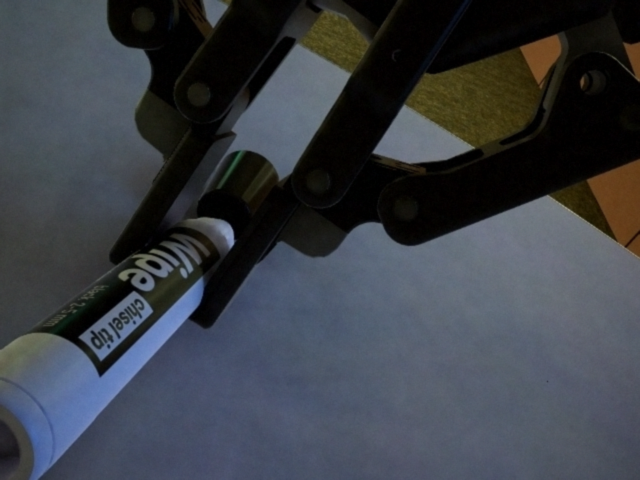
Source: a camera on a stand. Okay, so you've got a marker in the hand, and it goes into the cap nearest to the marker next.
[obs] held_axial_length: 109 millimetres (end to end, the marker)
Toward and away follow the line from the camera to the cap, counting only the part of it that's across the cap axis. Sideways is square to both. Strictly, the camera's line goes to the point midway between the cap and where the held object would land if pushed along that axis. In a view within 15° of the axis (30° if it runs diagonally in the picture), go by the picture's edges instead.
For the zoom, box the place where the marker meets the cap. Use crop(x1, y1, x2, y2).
crop(90, 140, 310, 360)
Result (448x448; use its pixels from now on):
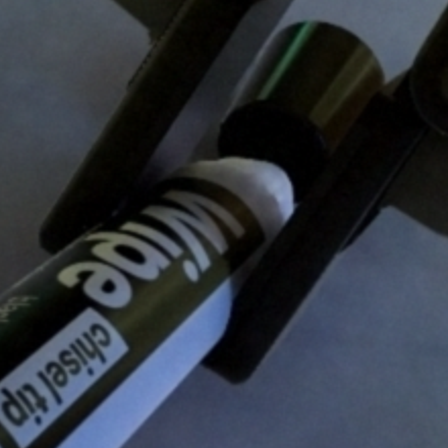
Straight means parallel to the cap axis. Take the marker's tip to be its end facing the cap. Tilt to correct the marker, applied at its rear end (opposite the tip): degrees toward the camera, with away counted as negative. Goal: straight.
-14°
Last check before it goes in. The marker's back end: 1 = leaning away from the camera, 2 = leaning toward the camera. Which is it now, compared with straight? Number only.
2
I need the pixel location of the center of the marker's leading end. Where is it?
(263, 190)
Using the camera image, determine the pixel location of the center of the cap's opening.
(272, 154)
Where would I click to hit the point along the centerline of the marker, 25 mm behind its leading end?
(197, 248)
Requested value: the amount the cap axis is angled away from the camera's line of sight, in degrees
37°
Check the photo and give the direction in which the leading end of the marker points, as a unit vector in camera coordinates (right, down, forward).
[0.19, -0.29, 0.94]
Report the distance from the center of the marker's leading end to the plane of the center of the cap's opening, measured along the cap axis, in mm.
7.6 mm
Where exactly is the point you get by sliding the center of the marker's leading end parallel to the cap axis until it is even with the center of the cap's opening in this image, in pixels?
(282, 161)
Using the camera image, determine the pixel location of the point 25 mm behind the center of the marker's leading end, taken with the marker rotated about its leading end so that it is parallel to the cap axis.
(191, 296)
